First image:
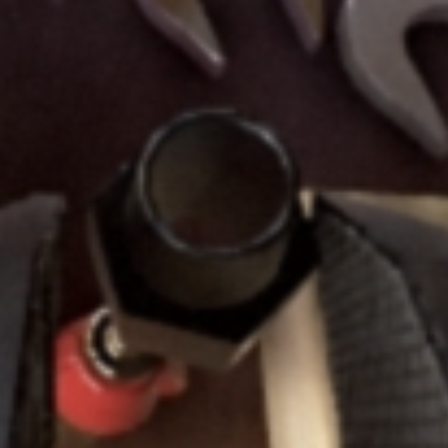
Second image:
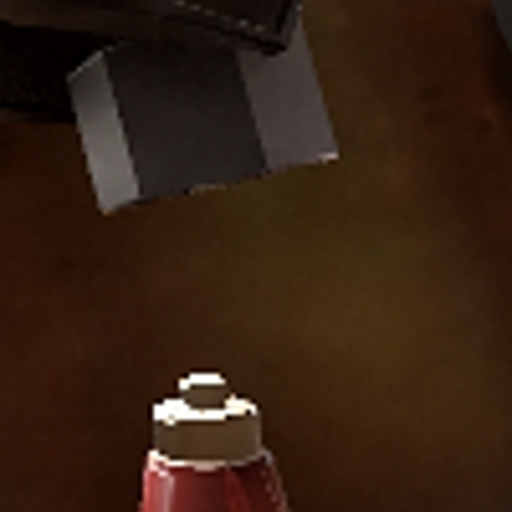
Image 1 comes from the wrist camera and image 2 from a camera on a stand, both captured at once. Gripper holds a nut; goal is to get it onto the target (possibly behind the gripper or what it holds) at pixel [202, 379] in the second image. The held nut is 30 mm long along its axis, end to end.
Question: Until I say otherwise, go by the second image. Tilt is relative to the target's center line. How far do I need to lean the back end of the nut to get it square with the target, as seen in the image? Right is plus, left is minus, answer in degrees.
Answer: 10°
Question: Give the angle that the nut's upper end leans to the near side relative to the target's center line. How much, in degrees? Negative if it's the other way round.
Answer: -5
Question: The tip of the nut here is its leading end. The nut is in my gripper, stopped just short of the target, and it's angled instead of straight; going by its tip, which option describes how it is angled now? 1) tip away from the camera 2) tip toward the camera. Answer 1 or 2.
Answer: 2
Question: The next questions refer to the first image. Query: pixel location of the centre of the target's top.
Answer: [130, 334]
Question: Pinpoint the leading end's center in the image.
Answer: [190, 271]
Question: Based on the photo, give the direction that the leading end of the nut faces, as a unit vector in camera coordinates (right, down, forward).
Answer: [0.06, 0.38, 0.92]
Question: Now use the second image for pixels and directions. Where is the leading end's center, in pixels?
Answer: [216, 185]
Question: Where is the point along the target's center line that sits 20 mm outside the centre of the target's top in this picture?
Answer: [185, 195]
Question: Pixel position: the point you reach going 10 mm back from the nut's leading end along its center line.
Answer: [191, 95]
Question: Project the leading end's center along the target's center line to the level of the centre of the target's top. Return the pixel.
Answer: [233, 381]
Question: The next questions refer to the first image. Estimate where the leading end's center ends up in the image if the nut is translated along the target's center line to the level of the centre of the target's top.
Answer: [152, 323]
